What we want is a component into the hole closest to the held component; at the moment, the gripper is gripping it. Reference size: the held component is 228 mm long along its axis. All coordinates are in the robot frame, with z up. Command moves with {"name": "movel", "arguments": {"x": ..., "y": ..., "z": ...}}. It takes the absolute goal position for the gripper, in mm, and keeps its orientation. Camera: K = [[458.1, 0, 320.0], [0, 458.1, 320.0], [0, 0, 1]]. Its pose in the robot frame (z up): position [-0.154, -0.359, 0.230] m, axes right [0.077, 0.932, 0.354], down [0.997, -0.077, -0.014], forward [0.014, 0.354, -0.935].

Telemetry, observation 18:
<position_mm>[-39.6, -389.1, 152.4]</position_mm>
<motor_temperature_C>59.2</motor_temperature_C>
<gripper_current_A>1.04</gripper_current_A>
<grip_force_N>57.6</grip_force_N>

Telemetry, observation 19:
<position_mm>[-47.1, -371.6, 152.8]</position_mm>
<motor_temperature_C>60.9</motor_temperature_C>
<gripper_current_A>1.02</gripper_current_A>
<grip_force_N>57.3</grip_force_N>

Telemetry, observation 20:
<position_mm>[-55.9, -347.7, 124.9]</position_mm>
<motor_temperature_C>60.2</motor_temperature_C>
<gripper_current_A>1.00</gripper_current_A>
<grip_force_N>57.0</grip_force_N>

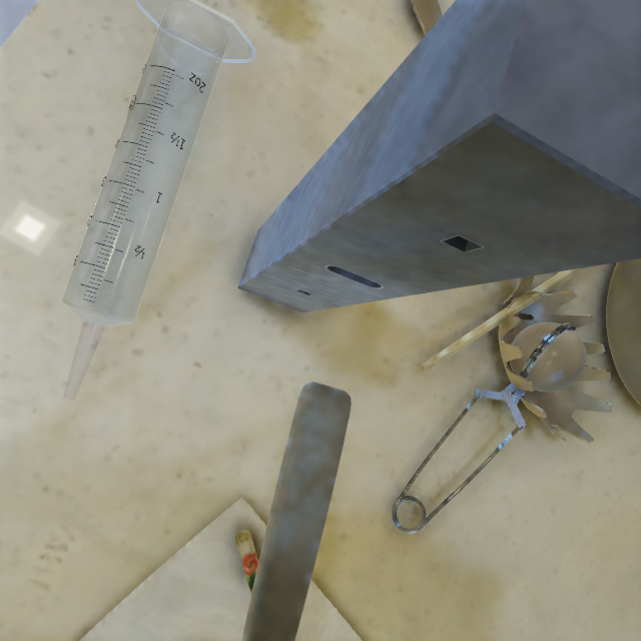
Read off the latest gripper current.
1.00 A
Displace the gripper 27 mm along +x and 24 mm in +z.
{"name": "movel", "arguments": {"x": -28.9, "y": -347.7, "z": 148.9}}
